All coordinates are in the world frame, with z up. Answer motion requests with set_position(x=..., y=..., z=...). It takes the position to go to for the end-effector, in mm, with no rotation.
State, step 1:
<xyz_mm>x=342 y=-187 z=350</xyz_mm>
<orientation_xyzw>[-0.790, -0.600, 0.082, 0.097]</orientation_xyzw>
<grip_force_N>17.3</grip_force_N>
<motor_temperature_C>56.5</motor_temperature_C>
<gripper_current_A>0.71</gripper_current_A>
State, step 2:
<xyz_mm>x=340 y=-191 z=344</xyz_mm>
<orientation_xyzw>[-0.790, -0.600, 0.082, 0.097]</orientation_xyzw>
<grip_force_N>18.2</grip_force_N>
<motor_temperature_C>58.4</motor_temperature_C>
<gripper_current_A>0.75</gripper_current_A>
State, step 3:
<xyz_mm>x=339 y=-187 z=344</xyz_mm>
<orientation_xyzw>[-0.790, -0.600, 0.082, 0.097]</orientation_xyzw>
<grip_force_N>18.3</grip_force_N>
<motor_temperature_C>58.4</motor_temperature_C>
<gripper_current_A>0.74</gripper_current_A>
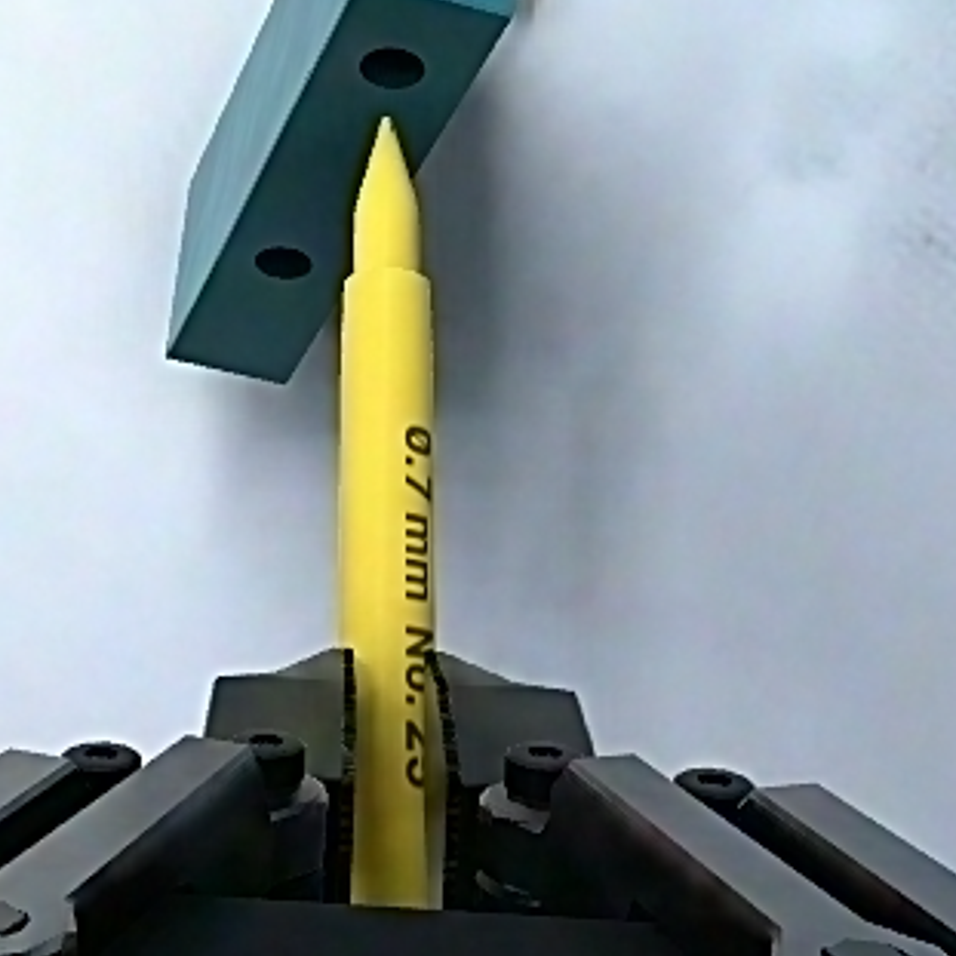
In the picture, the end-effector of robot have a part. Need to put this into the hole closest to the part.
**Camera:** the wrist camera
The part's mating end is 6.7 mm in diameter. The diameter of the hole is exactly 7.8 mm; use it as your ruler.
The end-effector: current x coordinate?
339
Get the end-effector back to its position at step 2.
set_position(x=340, y=-191, z=344)
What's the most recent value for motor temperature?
58.4 C
